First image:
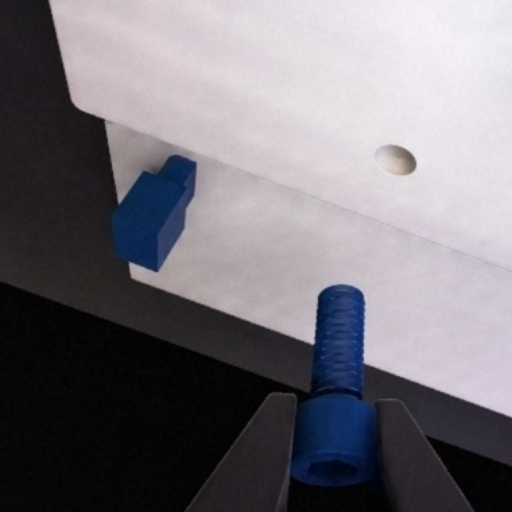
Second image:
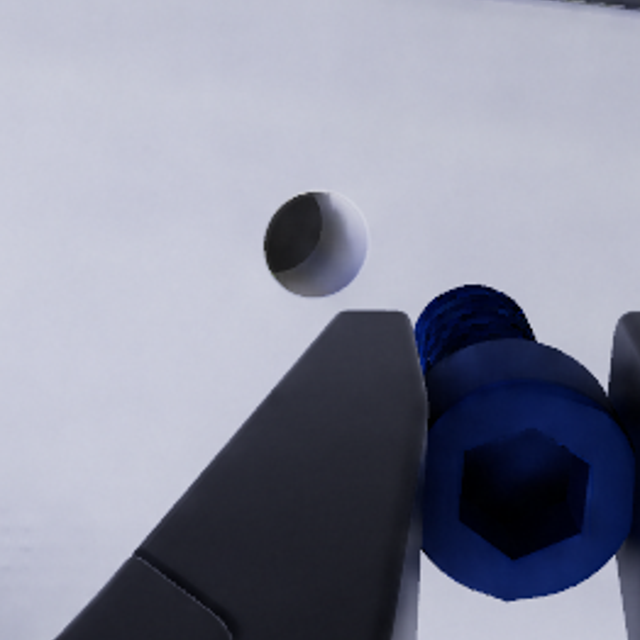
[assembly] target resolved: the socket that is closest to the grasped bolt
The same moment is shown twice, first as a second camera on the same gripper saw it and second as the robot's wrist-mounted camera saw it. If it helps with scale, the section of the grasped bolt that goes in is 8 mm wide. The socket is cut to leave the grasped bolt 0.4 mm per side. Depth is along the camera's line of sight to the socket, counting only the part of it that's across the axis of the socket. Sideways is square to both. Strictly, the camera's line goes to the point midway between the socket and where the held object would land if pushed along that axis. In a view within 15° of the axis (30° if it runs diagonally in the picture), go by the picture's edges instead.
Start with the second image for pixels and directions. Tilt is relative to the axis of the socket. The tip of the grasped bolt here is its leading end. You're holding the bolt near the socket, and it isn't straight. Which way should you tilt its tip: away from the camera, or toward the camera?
toward

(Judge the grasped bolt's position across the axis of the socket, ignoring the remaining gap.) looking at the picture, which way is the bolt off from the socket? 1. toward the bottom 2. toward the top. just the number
1

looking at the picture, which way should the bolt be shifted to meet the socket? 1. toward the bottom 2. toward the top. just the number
2

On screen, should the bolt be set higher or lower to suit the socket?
higher

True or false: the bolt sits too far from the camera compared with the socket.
True

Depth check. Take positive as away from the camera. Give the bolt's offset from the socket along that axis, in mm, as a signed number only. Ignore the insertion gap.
+1.4

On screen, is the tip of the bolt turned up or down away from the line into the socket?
up

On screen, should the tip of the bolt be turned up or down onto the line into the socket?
down

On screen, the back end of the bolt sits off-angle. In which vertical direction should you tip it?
Up
